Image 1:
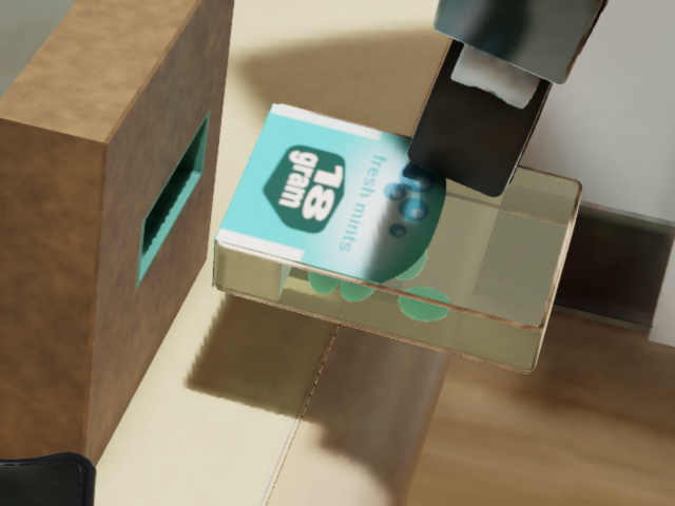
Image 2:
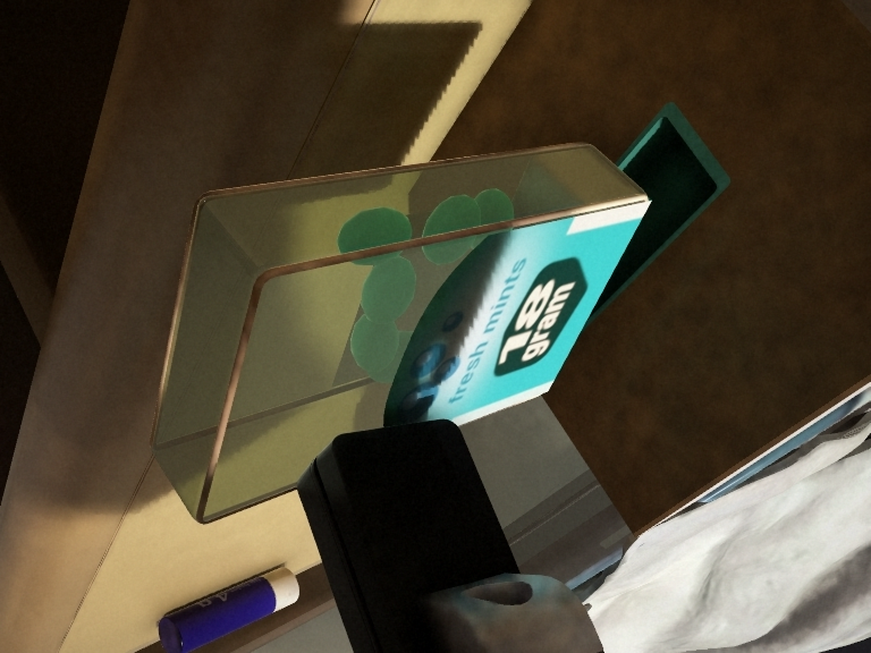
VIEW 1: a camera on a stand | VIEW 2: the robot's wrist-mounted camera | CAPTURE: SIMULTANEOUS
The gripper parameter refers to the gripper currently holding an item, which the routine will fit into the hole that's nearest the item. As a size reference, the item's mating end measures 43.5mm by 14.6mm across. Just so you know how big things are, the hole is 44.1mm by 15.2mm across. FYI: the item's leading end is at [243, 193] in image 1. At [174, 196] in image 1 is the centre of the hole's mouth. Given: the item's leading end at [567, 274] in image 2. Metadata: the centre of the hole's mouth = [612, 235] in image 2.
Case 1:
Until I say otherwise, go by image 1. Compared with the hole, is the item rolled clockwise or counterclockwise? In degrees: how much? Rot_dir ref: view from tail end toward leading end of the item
Counterclockwise, 14.4°
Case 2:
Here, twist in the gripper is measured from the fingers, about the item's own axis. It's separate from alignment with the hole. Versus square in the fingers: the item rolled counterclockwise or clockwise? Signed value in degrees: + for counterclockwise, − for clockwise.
15.6
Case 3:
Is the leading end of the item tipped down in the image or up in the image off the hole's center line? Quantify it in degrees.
Up, 0.7°
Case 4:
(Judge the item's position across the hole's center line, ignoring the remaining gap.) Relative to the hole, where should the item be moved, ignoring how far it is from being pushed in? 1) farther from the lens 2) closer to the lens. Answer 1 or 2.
1
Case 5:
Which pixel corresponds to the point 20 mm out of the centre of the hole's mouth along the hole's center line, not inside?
[264, 218]
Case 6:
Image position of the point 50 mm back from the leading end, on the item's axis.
[473, 251]
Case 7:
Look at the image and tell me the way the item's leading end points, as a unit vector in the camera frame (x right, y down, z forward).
[-0.96, -0.25, 0.13]
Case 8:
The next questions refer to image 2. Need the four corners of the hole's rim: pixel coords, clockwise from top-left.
[664, 113], [721, 185], [568, 338], [525, 274]
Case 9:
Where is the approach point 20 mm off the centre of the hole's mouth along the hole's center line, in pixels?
[535, 256]
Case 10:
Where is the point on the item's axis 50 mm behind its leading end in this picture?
[319, 344]
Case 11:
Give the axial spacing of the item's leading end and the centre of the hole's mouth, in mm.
14 mm
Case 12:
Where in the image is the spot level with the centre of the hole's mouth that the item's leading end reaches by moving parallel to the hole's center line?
[621, 257]
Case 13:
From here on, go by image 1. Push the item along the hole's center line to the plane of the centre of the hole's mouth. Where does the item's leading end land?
[177, 178]
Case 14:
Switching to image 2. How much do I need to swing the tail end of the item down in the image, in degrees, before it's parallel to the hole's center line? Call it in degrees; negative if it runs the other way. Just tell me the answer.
0.6
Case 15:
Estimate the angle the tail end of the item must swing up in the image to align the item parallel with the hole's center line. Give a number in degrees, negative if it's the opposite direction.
-0.6
